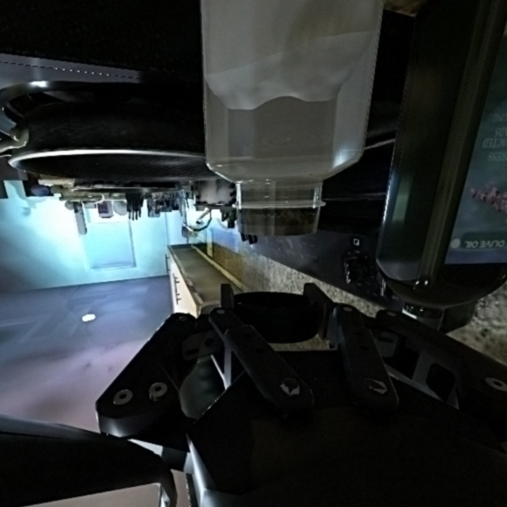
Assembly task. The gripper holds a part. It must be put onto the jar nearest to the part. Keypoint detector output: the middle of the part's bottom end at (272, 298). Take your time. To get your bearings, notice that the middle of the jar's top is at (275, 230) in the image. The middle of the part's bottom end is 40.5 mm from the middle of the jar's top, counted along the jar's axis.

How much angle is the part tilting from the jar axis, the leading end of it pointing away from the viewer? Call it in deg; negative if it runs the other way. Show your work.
Leading end at (272, 298)
10 mm back along its center line: (272, 314)
If it were straight, that would be at (271, 312)
The difference has a component of 1.5 px toward the viewer
At about 0.7 px/mm, that's 1.5 / 0.7 = 2.1 mm
Its tail end leans asin(2.1 / 10) = 12° that way, so its leading end points away from the viewer
Answer: 12
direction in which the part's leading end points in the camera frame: [0.00, -1.00, -0.09]
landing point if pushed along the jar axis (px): (274, 234)
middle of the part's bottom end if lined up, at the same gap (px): (273, 289)
